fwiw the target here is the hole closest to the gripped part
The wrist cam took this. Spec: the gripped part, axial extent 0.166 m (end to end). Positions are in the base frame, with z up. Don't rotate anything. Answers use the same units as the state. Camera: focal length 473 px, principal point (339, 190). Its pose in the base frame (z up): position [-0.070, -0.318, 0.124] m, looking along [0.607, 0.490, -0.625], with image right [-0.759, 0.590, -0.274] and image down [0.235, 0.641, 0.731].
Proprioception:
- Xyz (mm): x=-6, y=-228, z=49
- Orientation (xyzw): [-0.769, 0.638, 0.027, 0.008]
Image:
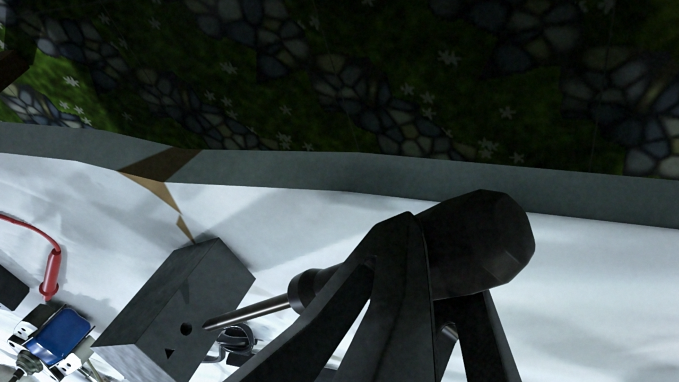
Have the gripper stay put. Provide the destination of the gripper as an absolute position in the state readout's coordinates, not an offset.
x=-6, y=-228, z=49
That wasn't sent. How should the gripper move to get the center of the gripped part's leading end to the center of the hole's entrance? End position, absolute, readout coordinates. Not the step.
x=5, y=-230, z=50
